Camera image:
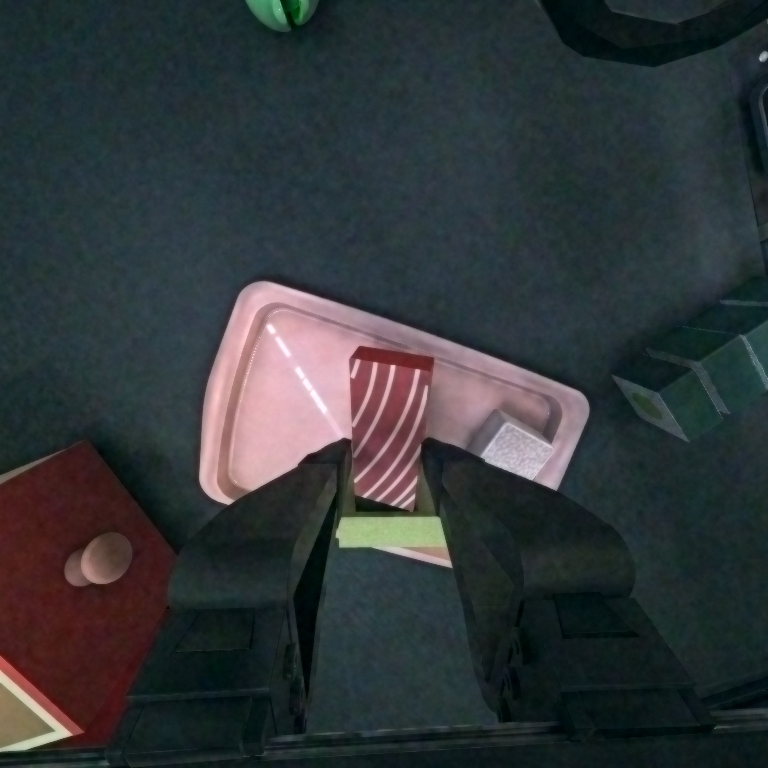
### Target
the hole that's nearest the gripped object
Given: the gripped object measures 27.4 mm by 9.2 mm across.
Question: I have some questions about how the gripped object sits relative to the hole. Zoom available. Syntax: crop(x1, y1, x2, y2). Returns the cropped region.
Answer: crop(250, 320, 560, 630)
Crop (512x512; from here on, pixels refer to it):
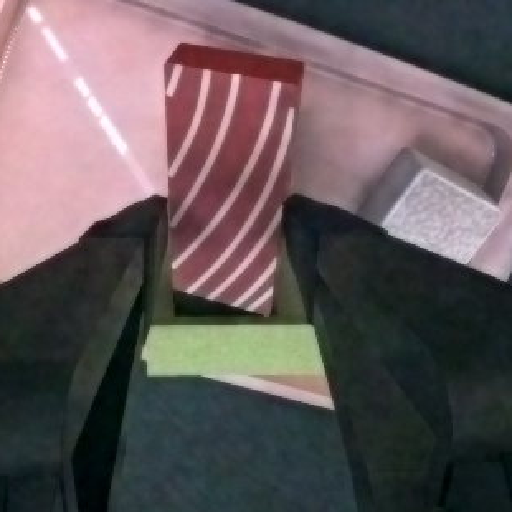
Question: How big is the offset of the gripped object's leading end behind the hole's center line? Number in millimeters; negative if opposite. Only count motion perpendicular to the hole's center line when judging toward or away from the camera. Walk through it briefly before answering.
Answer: Leading end at (224, 289), hole at (224, 303)
Gap along the axis ≈ 3.9 mm
Pushed straight in, it lands at (224, 301)
Its miss has a component of 2.1 px away from the viewer
Scale that way ≈ 2.31 px/mm
Offset = 2.1 / 2.31 = 0.9 mm
Answer: 0.9
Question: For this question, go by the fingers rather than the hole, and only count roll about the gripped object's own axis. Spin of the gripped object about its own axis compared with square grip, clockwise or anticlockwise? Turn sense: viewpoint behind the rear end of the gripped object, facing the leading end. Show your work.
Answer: Across its leading end, its midline runs from (178, 277) to (273, 302)
Square in the fingers, that would run from (175, 290) to (274, 289)
So it's rolled about 18° clockwise
Answer: clockwise
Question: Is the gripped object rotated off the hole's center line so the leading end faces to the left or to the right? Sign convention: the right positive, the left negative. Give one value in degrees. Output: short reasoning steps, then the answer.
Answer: Leading end at (224, 289)
50 mm back along its center line: (231, 149)
If it were straight, that would be at (226, 118)
The difference has a component of 4.5 px to the right
At about 4.23 px/mm, that's 4.5 / 4.23 = 1.1 mm
Its rear end leans asin(1.1 / 50) = 1° that way, so its leading end points to the left
Answer: -1
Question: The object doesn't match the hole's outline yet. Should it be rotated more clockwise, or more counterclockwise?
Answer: It should be rotated more counterclockwise.
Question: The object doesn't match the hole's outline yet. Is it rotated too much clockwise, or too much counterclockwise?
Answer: It's rotated too much clockwise.
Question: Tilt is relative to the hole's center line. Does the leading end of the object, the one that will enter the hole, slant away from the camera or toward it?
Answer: away
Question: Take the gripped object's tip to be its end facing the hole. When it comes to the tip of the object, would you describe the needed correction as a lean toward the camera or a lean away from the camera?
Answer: Toward
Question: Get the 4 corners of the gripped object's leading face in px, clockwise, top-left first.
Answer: (183, 264), (277, 288), (269, 317), (172, 290)
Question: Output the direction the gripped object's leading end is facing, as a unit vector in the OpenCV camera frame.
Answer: [-0.02, 0.82, 0.57]
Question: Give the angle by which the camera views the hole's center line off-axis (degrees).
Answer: 53
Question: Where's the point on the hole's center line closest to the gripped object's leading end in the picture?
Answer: (224, 291)
